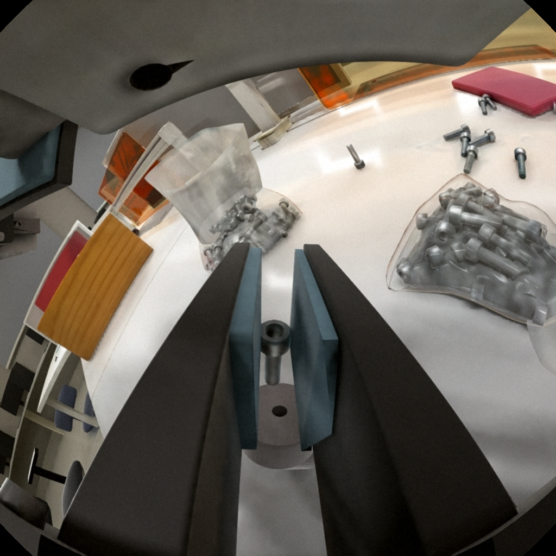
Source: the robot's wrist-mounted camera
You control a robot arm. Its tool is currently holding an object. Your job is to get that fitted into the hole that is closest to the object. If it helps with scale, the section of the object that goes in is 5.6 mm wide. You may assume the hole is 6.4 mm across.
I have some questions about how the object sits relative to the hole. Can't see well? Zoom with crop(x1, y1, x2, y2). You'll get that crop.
crop(210, 280, 370, 440)
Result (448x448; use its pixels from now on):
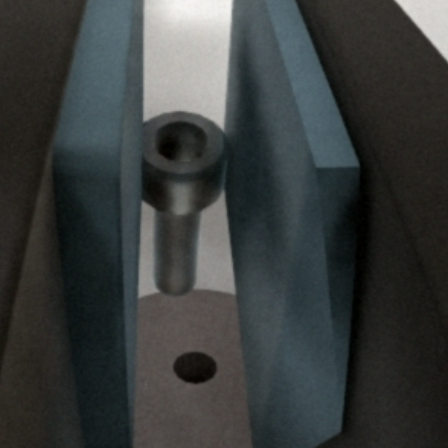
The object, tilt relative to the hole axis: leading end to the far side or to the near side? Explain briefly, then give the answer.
If it were straight, the object would be seen about 47° from end-on
It's seen about 32° from end-on
Its back end leans 47 - 32 = 15° to the near side, so its leading end points to the far side
=> far side
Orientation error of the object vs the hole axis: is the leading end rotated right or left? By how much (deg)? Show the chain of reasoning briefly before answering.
Leading end at (174, 280)
20 mm back along its center line: (179, 179)
If it were straight, that would be at (176, 148)
The difference has a component of 3.9 px right
At about 9.3 px/mm, that's 3.9 / 9.3 = 0.4 mm
Its back end leans asin(0.4 / 20) = 1° that way, so its leading end points left
=> left, 1 degree
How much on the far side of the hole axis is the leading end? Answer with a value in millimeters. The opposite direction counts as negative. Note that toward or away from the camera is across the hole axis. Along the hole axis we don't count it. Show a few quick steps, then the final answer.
Leading end at (174, 280), hole at (195, 367)
Gap along the axis ≈ 20.4 mm
Pushed straight in, it lands at (172, 380)
Its miss has a component of 13.5 px to the near side
Scale that way ≈ 5.13 px/mm
Offset = 13.5 / 5.13 = 2.6 mm
=> -2.6
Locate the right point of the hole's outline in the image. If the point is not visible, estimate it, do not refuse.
(217, 367)
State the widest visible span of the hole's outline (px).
44 px
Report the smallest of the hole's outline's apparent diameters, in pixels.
32 px
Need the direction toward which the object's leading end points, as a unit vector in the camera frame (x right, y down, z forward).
[-0.04, 0.82, 0.58]
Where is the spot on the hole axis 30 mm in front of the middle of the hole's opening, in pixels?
(202, 208)
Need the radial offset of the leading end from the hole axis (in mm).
4.1 mm
